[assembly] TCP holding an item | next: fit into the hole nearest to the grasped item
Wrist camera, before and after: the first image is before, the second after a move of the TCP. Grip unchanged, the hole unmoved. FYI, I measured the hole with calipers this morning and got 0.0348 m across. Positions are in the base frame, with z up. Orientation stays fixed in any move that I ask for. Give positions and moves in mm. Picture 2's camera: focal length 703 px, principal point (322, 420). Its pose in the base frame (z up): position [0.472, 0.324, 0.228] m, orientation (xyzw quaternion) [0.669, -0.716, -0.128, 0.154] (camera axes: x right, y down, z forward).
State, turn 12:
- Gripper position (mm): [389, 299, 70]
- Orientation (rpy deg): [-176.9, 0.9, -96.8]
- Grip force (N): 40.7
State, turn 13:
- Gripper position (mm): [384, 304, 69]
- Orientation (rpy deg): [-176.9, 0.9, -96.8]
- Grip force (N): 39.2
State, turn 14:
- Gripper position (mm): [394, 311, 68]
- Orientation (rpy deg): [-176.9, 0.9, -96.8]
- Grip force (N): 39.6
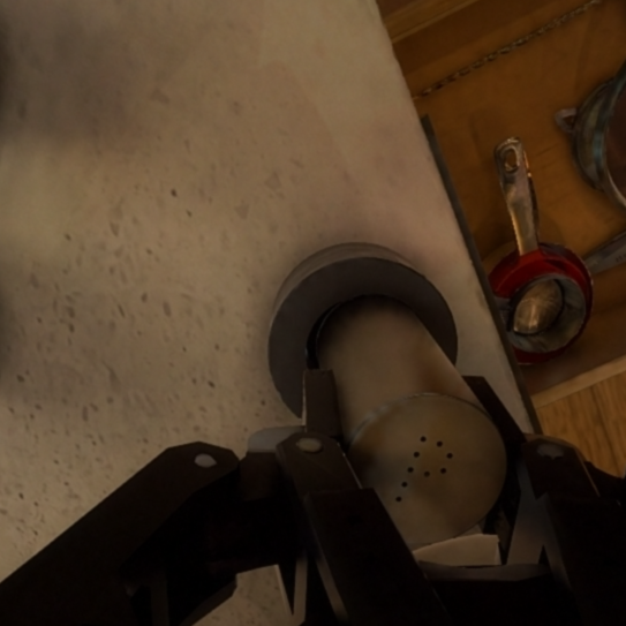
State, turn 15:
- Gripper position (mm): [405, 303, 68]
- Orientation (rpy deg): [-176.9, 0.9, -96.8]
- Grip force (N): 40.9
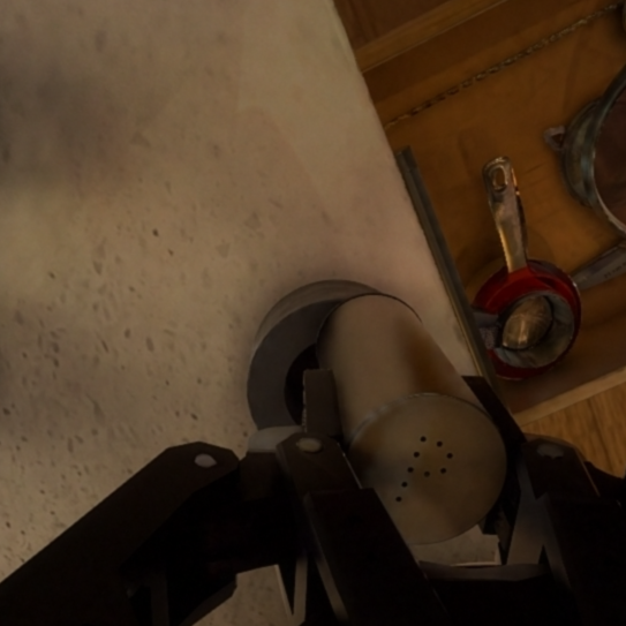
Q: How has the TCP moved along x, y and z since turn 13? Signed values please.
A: [21, -1, -1]

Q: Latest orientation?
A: [-176.9, 0.9, -96.8]
